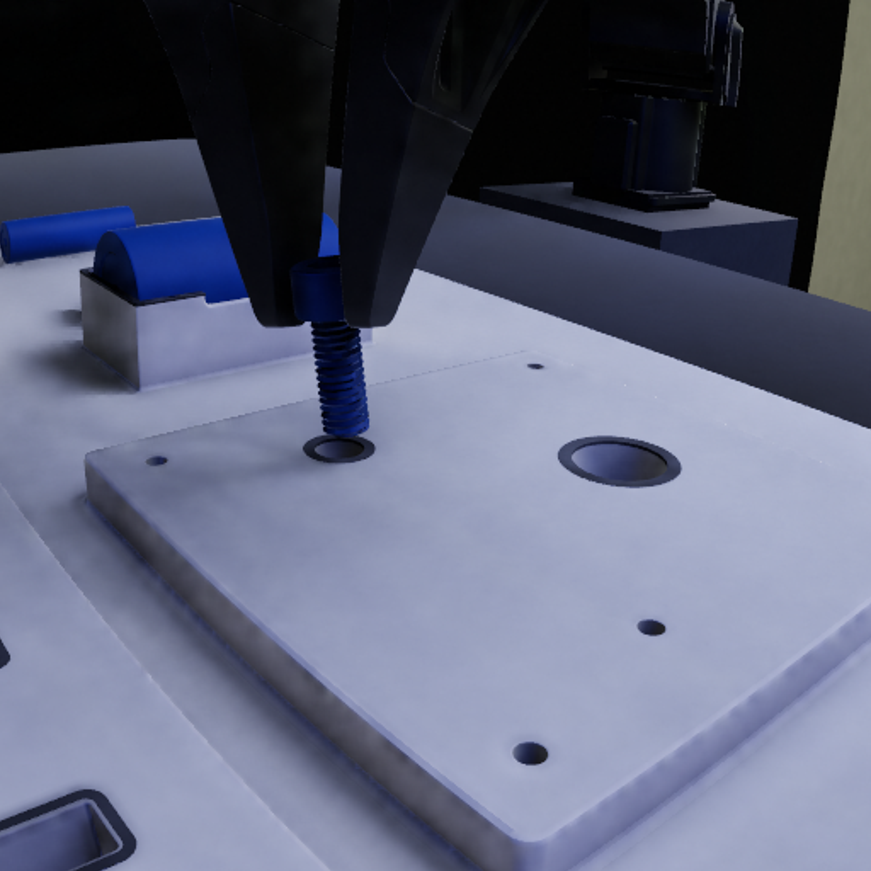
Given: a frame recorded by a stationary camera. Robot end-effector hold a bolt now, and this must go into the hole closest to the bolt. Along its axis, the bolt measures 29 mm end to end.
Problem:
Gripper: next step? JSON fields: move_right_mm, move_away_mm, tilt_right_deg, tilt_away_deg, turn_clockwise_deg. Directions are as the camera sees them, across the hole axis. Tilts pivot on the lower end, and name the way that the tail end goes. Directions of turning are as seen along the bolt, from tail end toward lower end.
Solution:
{"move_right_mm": -1.3, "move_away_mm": 3.5, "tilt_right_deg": 7, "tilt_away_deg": -1, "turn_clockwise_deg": 0}
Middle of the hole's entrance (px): (339, 448)
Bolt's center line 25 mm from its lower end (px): (330, 284)
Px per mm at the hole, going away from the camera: 2.3
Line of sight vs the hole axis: 66 degrees
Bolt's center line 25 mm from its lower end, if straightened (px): (349, 284)
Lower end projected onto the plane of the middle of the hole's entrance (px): (346, 456)
